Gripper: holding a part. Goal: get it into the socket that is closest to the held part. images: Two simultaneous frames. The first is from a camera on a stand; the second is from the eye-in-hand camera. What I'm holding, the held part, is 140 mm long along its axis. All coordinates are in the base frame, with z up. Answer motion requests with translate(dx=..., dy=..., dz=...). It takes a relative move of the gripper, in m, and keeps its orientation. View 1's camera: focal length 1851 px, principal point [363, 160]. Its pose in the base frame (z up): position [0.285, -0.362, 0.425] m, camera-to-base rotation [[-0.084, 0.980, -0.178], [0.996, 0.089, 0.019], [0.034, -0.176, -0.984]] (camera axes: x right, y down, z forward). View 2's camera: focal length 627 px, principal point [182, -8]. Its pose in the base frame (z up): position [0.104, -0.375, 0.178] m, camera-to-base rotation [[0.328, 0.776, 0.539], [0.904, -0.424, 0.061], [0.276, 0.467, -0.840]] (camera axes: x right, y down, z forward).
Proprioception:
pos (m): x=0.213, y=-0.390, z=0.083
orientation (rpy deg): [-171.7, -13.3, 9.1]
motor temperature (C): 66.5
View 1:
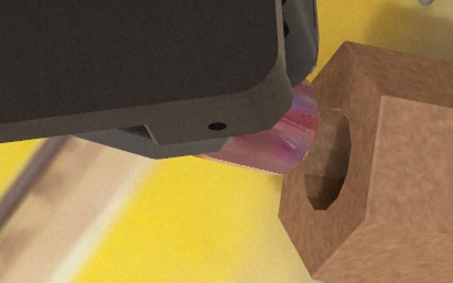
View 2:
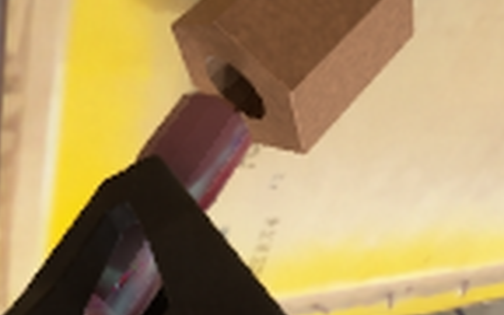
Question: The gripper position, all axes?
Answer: x=0.213, y=-0.390, z=0.083
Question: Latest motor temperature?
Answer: 66.5 C
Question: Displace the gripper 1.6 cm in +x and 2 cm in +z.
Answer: translate(dx=0.016, dy=0.000, dz=0.020)
